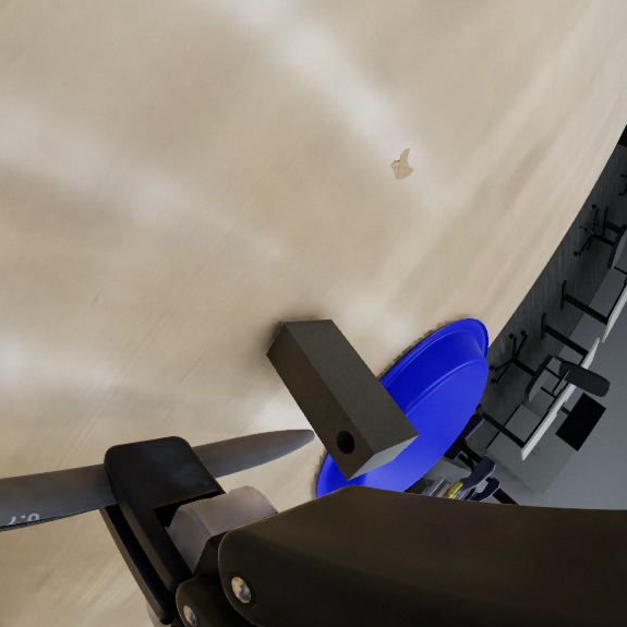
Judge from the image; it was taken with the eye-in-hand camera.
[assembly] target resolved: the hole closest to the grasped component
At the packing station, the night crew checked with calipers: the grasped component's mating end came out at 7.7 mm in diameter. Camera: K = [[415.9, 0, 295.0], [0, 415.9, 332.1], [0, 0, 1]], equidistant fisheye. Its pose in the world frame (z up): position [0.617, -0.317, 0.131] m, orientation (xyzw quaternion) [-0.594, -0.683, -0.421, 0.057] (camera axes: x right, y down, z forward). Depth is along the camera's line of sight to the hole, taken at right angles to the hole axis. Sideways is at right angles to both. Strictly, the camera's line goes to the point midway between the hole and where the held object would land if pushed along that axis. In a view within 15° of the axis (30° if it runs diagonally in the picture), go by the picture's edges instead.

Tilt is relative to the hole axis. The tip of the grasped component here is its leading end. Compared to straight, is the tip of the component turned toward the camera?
No

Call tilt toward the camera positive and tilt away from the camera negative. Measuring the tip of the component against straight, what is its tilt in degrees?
-10°

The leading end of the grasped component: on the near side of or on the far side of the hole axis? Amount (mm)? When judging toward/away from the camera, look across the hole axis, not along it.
Near side, 8 mm

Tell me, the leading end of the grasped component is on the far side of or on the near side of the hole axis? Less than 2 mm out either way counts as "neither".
Near side

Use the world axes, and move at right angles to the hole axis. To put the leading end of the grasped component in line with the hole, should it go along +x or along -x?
+x

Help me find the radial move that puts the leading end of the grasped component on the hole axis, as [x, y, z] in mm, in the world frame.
[10.3, 0.0, 0.7]

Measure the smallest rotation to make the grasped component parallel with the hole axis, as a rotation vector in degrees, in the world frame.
[6, 0, 8]

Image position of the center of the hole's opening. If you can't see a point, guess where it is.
(345, 442)

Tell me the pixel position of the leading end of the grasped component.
(311, 434)

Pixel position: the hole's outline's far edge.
(337, 444)

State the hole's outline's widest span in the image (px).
24 px

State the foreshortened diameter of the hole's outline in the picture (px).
17 px

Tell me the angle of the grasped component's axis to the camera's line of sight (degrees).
41 degrees

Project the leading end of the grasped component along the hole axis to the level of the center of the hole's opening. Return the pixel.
(353, 422)

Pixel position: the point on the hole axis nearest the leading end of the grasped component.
(303, 456)
